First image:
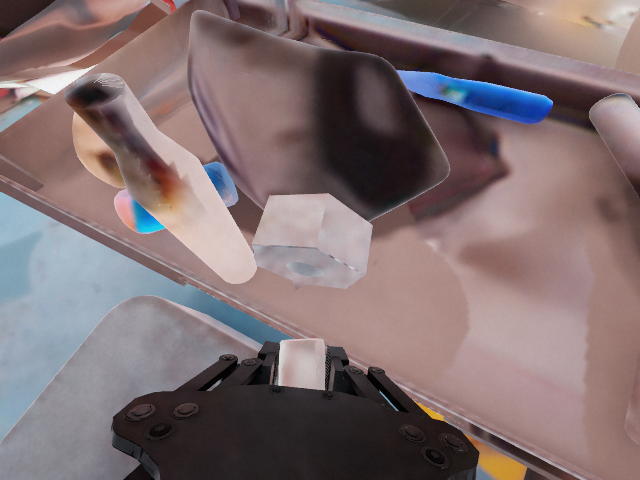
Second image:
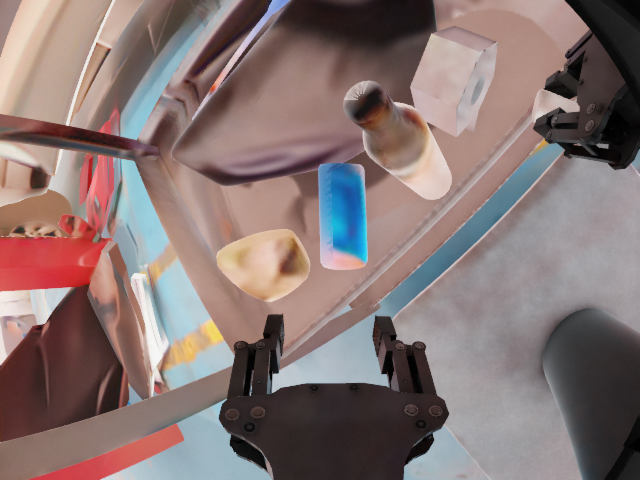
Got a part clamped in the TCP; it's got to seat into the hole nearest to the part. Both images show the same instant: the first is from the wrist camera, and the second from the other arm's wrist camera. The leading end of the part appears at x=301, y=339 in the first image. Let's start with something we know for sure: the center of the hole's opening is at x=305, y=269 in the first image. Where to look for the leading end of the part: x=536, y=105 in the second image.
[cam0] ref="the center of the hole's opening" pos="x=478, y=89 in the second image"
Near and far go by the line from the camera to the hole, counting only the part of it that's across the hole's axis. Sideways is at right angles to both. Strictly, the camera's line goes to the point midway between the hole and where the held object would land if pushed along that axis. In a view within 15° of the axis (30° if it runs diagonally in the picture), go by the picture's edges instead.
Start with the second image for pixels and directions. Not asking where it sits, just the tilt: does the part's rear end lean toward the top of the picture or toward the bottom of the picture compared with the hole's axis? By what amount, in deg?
up, 10 degrees
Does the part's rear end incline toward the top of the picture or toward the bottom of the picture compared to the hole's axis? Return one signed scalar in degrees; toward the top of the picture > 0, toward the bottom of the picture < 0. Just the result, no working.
10
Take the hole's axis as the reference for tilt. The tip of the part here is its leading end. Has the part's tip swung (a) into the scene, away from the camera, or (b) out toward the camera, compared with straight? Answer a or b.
b
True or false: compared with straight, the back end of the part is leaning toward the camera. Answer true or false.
false
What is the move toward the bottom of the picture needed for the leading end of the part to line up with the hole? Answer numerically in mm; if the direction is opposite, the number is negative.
9.6
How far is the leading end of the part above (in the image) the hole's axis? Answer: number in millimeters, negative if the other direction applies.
9.6
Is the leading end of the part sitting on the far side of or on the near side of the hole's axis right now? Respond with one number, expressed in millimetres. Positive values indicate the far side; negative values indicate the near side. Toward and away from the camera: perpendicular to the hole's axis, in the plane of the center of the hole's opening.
-1.4
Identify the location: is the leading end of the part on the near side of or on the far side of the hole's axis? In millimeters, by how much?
near side, 1.4 mm
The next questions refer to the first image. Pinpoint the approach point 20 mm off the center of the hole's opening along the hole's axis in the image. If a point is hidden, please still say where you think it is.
x=297, y=301
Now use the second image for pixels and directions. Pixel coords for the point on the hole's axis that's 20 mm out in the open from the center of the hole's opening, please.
x=504, y=102
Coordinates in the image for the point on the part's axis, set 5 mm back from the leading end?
x=543, y=107
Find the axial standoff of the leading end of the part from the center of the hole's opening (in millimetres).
40.3 mm
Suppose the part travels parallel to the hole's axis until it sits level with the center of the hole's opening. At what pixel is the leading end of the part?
x=482, y=77
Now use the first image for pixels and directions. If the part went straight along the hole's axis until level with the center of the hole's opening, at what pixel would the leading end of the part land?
x=317, y=269
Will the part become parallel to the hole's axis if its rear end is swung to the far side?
no
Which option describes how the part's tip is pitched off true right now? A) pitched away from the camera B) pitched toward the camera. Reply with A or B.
B
